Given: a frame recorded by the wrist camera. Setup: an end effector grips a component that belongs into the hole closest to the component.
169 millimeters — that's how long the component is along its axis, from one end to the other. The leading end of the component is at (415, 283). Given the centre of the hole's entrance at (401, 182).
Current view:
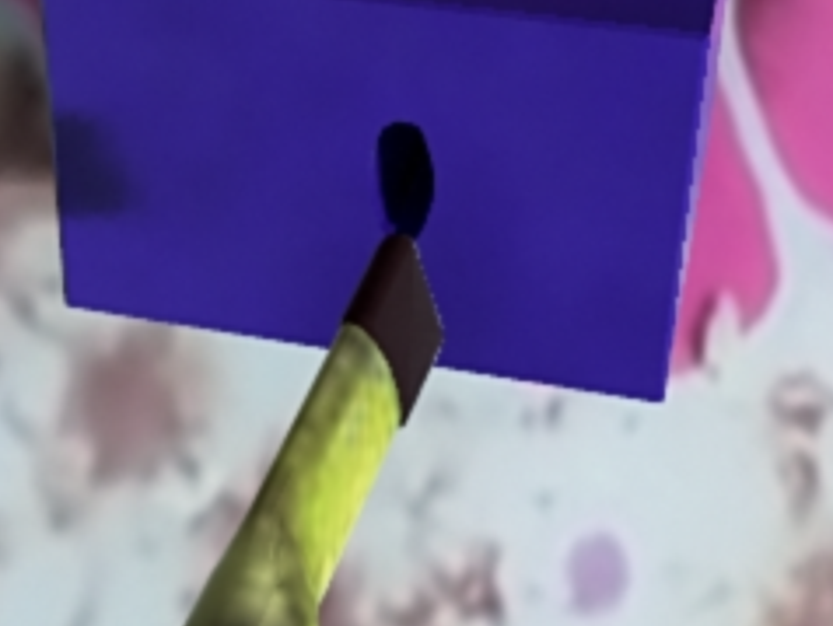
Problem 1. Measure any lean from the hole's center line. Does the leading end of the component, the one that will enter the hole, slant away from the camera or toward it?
toward
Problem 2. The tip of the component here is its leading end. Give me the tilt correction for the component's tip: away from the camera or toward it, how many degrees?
Away from the camera, 7°
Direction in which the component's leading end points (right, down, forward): [0.39, -0.60, 0.70]
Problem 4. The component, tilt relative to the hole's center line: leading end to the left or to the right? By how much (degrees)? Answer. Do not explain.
Right, 4°
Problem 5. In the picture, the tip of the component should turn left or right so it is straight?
left
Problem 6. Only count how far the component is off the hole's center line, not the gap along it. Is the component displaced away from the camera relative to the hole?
No
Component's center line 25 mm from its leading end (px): (289, 546)
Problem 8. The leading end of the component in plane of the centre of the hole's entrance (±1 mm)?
No
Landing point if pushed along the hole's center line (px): (460, 154)
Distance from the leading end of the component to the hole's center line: 5.5 mm
